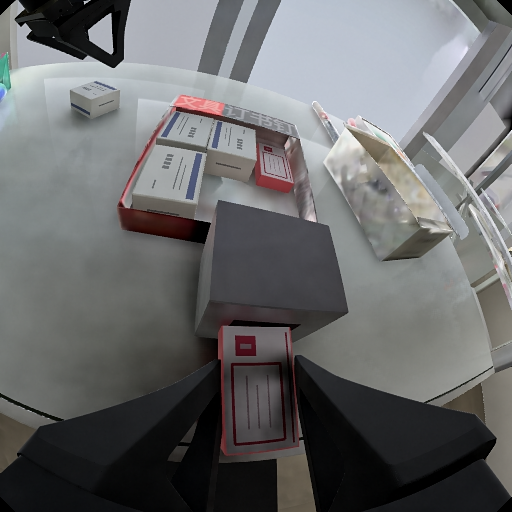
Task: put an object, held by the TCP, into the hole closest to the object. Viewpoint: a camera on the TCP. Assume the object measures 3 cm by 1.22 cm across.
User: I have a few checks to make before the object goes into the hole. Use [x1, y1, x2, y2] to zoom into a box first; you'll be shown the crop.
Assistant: [150, 270, 360, 480]
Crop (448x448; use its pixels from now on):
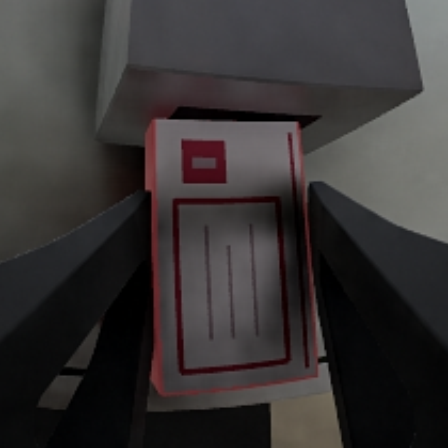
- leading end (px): x=220, y=127
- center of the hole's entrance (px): x=243, y=121
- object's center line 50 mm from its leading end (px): x=233, y=368
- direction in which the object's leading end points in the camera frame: [-0.05, -0.86, 0.51]
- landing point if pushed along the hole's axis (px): x=220, y=120
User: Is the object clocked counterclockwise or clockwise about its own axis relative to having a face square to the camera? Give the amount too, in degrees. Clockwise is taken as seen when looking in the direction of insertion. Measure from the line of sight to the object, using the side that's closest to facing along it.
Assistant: clockwise, 15 degrees
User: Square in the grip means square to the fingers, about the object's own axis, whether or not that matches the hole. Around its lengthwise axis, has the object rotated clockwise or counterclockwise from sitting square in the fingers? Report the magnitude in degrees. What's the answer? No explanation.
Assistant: clockwise, 18 degrees
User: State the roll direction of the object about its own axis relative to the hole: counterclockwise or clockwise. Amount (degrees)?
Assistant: counterclockwise, 4 degrees
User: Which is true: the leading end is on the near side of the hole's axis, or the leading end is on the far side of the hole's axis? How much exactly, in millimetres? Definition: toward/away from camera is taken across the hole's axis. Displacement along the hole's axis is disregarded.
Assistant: near side, 1 mm
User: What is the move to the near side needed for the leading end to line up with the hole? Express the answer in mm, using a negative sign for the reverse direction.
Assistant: -1
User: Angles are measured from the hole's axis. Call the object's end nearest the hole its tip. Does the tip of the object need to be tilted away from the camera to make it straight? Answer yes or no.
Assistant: yes
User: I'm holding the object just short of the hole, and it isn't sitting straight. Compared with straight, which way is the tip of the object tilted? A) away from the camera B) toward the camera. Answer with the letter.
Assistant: B
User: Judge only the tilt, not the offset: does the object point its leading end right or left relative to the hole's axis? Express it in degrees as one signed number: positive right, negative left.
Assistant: -1
